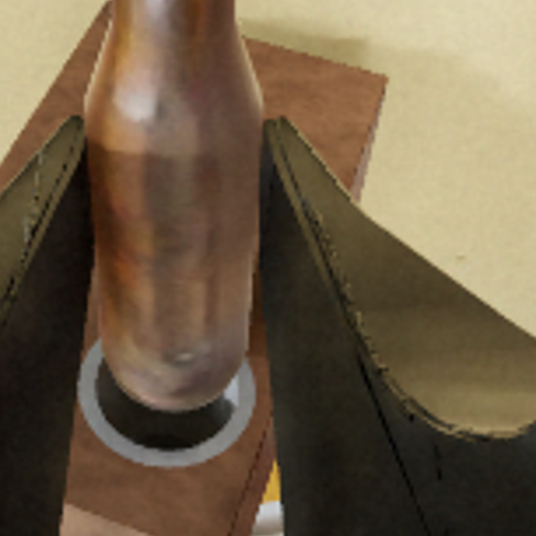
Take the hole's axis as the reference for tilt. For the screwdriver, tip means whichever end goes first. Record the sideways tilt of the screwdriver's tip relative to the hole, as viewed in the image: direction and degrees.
Right, 3°

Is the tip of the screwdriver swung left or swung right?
It's swung right.

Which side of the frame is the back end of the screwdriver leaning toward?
Left

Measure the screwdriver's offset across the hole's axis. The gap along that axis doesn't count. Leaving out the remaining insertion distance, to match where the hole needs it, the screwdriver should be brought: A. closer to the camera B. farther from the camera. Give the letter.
B

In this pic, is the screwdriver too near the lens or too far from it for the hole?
Too near

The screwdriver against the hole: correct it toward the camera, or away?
away
